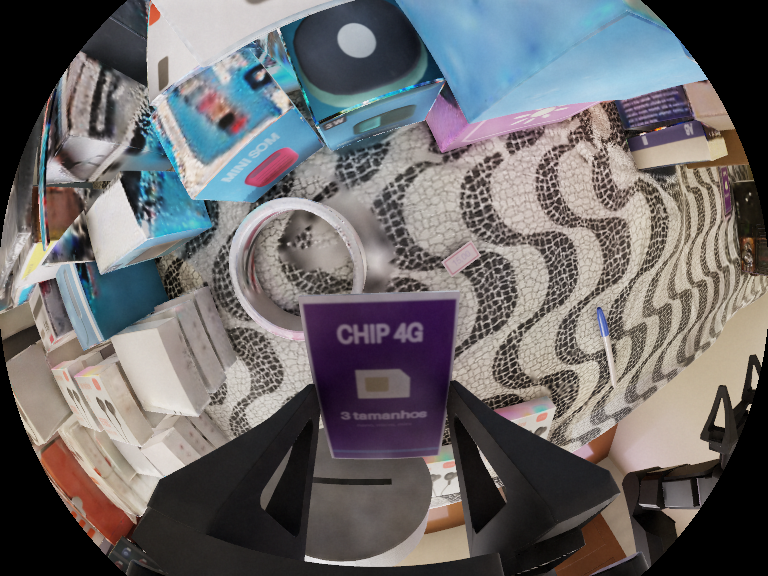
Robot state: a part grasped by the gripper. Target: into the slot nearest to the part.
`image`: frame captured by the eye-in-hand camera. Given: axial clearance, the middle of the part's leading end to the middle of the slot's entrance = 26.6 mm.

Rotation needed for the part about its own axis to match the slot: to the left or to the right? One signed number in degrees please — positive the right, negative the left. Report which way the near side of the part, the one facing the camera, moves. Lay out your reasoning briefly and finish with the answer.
Across its leading end, its midline runs from (332, 457) to (438, 454)
Matched to the slot, that would run from (332, 457) to (438, 453)
So it's rolled about 0°
Answer: 0
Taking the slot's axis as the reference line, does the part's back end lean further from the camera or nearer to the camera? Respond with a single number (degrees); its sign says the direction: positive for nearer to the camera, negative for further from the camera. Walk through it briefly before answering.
Leading end at (385, 457)
50 mm back along its center line: (382, 388)
If it were straight, that would be at (381, 383)
The difference has a component of 4.8 px nearer to the camera
At about 1.39 px/mm, that's 4.8 / 1.39 = 3.5 mm
Its back end leans asin(3.5 / 50) = 4° that way, so its leading end points further from the camera
Answer: 4
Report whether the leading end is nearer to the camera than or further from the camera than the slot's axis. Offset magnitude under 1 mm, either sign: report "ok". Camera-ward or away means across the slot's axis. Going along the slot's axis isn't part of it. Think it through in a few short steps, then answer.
Leading end at (385, 457), slot at (341, 481)
Gap along the axis ≈ 26.6 mm
Pushed straight in, it lands at (387, 483)
Its miss has a component of 8.0 px nearer to the camera
Scale that way ≈ 1.29 px/mm
Offset = 8.0 / 1.29 = 6.2 mm
Answer: nearer
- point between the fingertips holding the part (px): (382, 394)
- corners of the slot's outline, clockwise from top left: (295, 475), (391, 478), (391, 484), (293, 480)
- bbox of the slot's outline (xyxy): [293, 475, 391, 484]
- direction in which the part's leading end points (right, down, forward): [0.03, 0.95, 0.31]
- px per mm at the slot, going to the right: 1.7
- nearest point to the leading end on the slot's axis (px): (334, 455)
